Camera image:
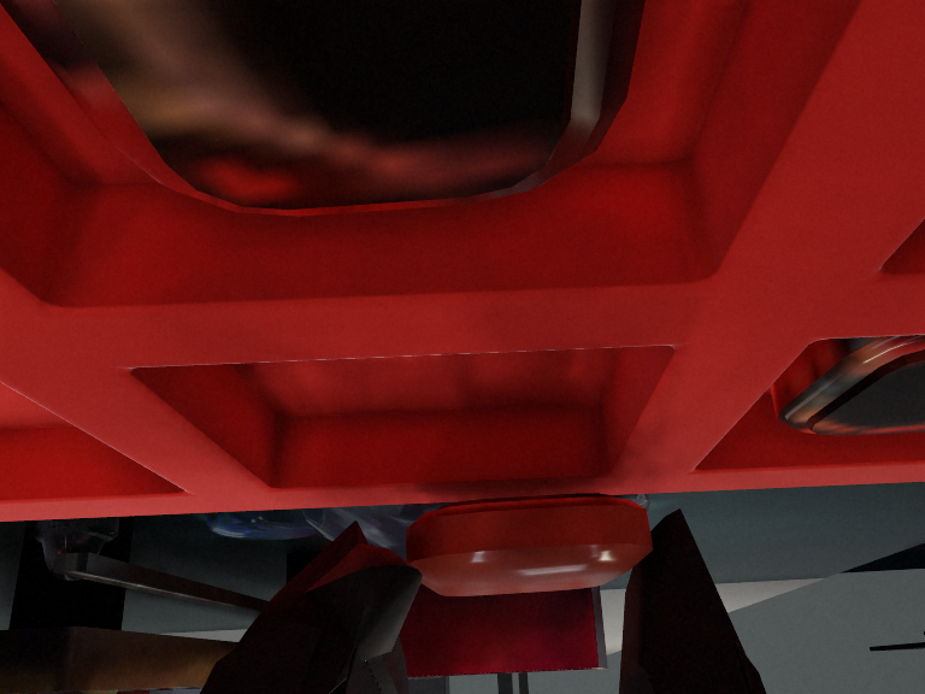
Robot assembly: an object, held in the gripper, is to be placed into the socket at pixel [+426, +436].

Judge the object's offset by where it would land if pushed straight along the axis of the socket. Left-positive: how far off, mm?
-12 mm
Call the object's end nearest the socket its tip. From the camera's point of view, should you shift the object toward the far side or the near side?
The near side
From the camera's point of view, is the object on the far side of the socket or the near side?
The far side
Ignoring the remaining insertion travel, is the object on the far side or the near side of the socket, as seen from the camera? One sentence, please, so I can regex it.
It is on the far side.
